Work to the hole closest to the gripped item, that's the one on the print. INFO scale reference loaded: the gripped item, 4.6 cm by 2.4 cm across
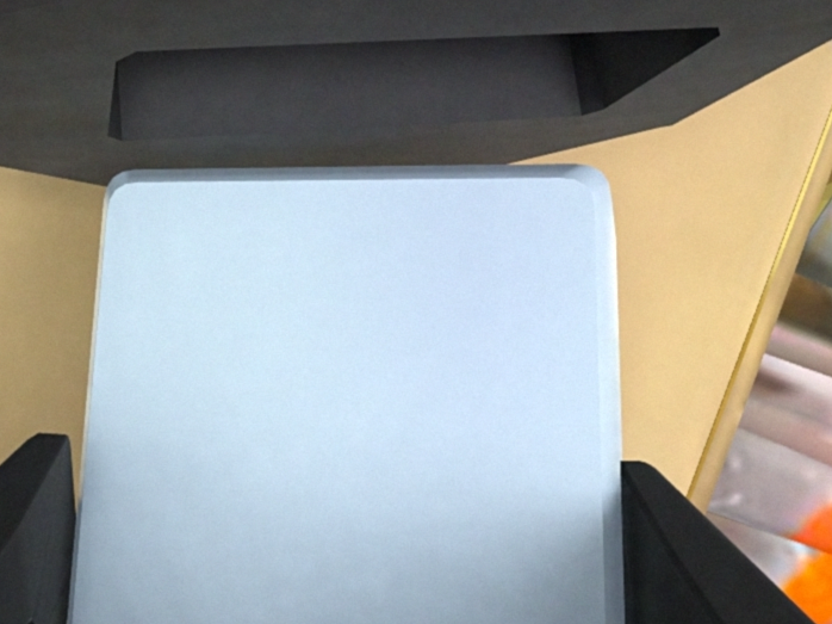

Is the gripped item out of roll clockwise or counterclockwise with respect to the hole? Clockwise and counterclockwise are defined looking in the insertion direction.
Counterclockwise
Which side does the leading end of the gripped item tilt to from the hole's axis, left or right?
Right
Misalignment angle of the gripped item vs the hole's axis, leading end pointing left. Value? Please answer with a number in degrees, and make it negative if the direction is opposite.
-8
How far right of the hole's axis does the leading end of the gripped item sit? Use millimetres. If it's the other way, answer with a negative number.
-4
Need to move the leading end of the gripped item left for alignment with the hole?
No
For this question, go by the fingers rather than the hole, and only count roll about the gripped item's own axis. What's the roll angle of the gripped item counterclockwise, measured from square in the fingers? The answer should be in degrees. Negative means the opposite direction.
14
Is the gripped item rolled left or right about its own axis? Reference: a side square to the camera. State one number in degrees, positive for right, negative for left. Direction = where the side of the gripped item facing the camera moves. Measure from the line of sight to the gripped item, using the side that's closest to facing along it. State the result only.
-12
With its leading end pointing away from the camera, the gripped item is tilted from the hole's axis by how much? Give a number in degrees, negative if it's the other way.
1
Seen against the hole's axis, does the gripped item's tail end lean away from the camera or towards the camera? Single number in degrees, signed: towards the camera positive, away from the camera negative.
1
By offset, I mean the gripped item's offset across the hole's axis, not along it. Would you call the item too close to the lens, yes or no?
No
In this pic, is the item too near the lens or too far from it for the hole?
Too far
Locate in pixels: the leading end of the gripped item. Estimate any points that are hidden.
(367, 184)
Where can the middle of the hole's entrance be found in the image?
(394, 88)
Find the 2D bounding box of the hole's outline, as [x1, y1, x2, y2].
[106, 26, 734, 142]
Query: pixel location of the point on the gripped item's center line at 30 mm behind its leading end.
(358, 512)
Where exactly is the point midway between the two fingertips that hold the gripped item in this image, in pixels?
(336, 502)
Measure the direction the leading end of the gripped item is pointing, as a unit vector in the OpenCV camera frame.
[0.04, -0.96, 0.28]
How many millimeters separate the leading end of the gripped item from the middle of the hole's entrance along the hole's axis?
7 mm
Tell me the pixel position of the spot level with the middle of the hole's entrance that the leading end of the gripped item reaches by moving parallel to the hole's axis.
(359, 113)
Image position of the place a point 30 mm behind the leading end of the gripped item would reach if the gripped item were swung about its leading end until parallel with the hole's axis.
(404, 511)
